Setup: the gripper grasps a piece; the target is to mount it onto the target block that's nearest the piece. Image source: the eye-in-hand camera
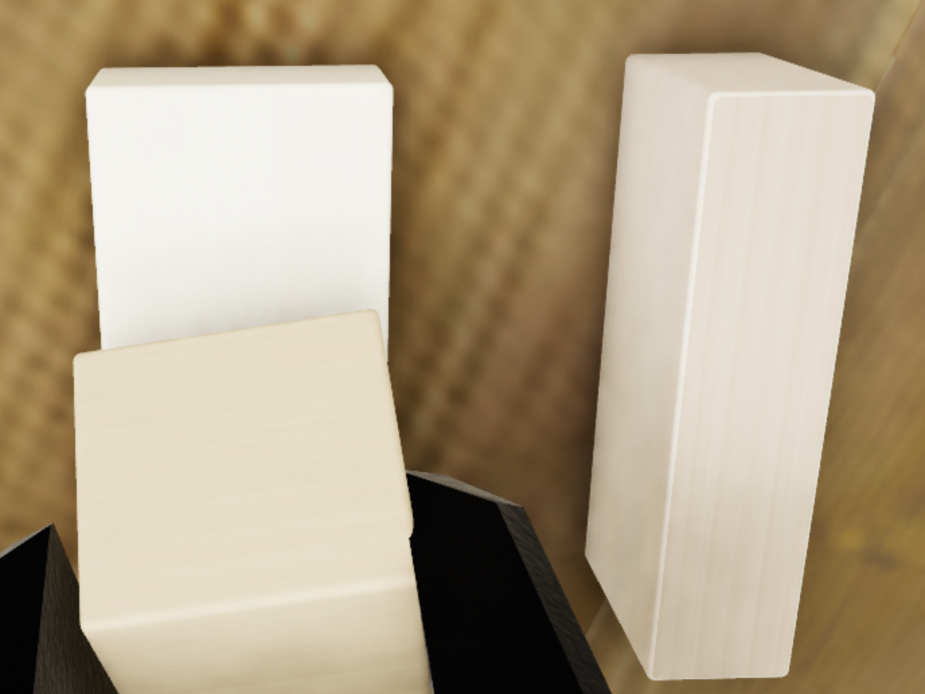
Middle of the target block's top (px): (245, 378)
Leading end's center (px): (245, 412)
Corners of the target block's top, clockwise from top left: (82, 85), (395, 81), (383, 626), (117, 632)
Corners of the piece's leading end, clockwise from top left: (71, 350), (377, 304), (394, 465), (135, 503)
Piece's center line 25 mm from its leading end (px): (269, 643)
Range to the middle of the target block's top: 15.0 cm
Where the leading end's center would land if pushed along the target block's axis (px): (245, 378)
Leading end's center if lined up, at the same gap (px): (246, 412)
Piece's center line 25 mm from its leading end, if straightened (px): (247, 518)
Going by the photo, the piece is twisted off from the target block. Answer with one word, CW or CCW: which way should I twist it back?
CW
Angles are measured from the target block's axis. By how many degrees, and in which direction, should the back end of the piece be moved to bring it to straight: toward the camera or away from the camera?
35°, toward the camera
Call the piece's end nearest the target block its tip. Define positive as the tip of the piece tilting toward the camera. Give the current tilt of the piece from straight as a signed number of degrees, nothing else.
35
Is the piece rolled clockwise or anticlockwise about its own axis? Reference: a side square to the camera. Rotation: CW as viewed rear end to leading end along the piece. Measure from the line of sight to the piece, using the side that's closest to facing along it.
Anticlockwise
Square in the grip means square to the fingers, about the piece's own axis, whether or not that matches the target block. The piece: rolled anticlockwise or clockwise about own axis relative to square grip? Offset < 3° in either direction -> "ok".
ok
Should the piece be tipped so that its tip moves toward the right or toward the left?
Its tip should move toward the right.
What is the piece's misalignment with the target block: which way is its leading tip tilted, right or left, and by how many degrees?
Left, 4 degrees
